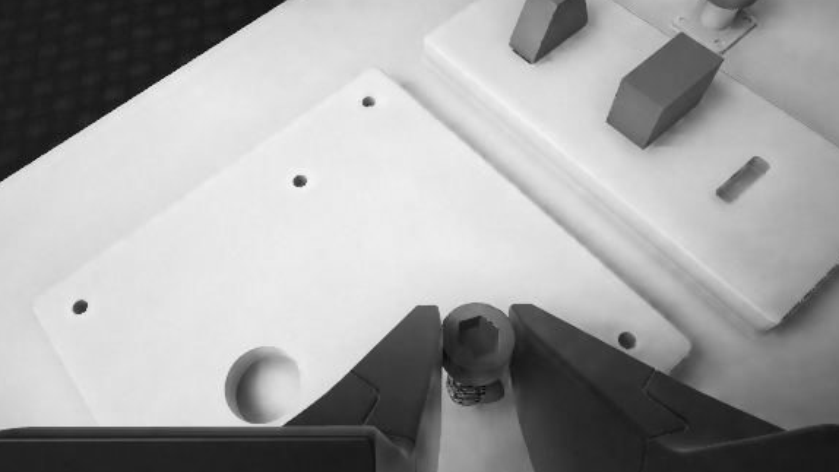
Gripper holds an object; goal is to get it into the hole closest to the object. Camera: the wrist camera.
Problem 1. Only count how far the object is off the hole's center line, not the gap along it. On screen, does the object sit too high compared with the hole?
No

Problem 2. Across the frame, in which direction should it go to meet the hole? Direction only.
right

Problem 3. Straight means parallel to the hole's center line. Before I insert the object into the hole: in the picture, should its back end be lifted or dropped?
Dropped

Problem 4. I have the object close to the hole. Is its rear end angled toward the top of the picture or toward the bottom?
Top

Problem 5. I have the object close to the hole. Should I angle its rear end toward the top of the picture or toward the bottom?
Bottom

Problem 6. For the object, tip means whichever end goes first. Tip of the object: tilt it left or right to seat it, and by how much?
Right by 3°
